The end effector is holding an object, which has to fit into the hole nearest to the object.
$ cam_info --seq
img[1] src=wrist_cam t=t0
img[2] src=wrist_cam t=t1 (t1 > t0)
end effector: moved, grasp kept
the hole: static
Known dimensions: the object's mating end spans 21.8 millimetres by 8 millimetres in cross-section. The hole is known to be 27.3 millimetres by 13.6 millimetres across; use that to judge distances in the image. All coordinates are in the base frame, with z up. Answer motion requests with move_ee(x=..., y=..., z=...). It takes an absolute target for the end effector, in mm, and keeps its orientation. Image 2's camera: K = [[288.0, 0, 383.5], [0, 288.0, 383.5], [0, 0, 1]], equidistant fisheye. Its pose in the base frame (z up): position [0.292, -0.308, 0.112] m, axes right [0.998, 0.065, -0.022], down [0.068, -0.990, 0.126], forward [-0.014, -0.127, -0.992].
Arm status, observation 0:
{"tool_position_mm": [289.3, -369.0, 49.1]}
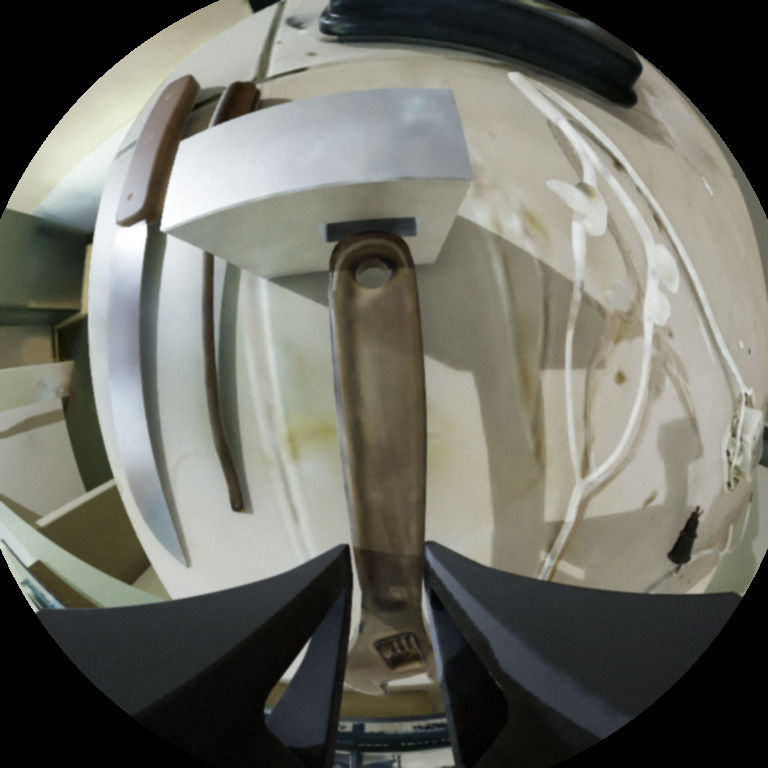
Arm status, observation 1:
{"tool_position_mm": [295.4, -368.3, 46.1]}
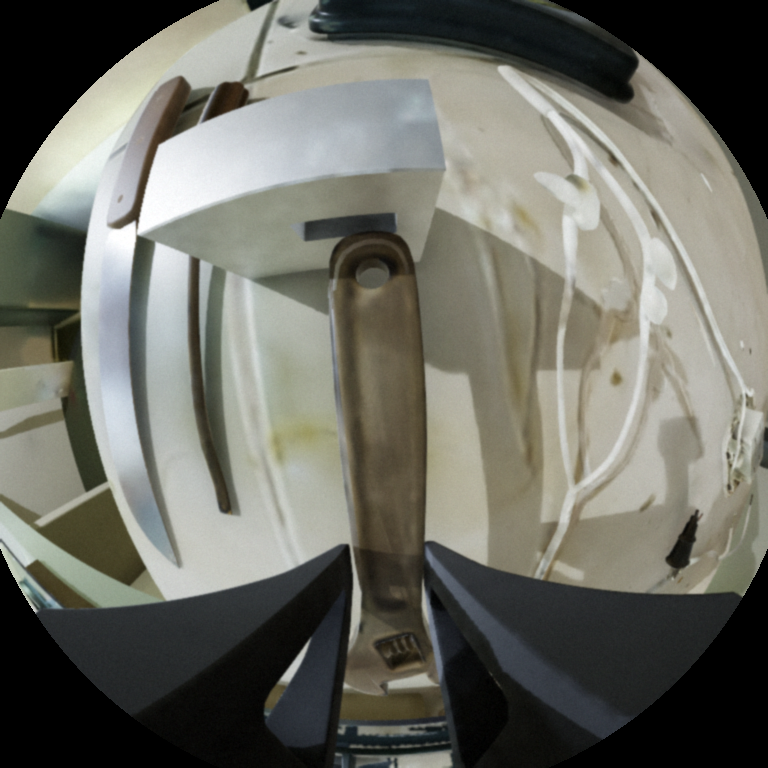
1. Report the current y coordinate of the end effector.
-368.3 mm
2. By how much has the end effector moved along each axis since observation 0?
[6.1, 0.7, -3.0]
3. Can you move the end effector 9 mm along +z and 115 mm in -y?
move_ee(x=295.4, y=-483.3, z=55.1)
